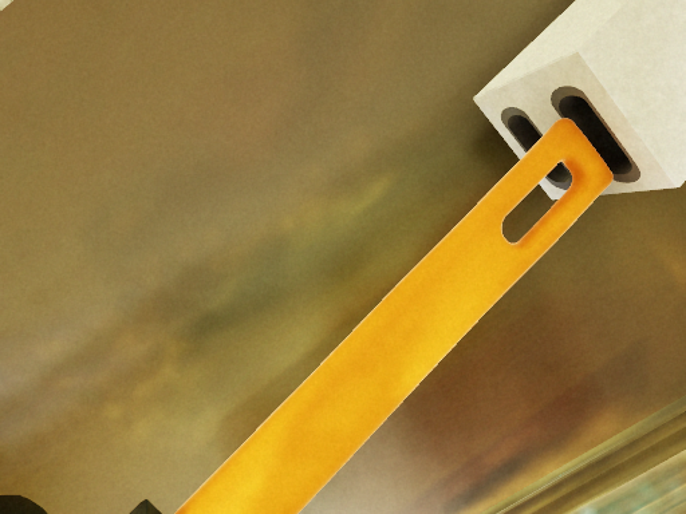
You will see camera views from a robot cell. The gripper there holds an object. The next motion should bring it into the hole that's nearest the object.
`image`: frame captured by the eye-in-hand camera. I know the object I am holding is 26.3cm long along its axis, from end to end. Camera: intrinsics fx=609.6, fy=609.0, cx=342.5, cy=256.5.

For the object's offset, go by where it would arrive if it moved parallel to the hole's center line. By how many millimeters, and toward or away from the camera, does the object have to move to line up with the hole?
3 mm toward the camera.

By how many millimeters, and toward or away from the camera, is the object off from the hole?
3 mm away from the camera.
